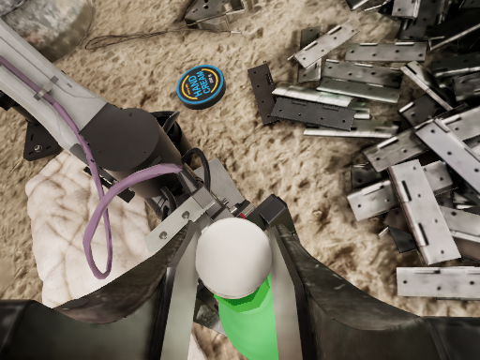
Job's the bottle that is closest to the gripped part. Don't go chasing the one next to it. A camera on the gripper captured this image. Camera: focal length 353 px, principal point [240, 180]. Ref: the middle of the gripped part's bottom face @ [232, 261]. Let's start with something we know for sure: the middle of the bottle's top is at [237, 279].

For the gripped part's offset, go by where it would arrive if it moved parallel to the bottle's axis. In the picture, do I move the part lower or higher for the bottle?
Move it lower in the picture.

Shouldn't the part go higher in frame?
No

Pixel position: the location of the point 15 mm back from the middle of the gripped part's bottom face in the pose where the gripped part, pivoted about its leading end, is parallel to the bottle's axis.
[222, 252]

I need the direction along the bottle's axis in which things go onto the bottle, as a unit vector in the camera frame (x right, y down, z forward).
[0.23, 0.43, 0.87]

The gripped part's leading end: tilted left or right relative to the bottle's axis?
Left

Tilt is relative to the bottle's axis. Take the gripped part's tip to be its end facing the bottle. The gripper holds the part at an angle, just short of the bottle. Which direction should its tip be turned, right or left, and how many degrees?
Right, 16 degrees

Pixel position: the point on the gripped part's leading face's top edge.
[233, 226]

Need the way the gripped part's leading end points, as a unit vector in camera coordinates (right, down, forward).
[-0.04, 0.37, 0.93]

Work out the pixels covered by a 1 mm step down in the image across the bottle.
2.4

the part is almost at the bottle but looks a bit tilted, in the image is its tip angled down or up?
its tip is angled up.

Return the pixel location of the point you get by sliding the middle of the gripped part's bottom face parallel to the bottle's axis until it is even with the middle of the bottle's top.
[237, 265]

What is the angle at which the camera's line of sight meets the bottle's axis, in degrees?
17°
